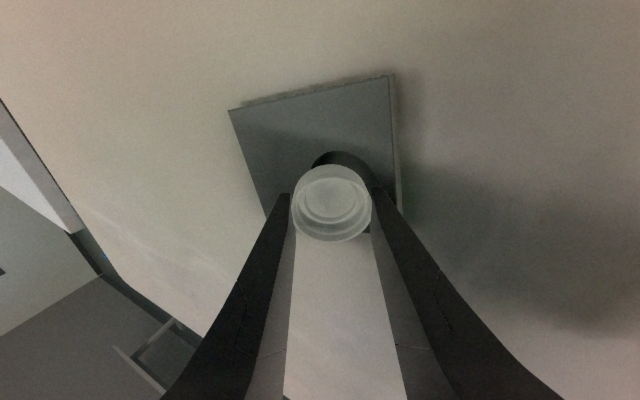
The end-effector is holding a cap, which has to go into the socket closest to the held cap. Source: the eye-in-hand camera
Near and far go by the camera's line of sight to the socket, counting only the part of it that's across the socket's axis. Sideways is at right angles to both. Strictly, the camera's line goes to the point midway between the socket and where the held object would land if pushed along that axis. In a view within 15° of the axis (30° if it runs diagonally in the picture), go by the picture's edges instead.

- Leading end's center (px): (330, 196)
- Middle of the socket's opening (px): (341, 186)
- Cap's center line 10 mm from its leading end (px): (331, 211)
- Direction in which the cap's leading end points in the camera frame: [-0.02, -0.56, 0.83]
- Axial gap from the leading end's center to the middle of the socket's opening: 10 mm
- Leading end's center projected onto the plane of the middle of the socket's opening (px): (339, 185)
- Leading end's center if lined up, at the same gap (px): (331, 197)
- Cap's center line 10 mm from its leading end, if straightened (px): (318, 208)
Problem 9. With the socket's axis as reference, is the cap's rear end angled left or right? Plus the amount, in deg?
Right, 24°
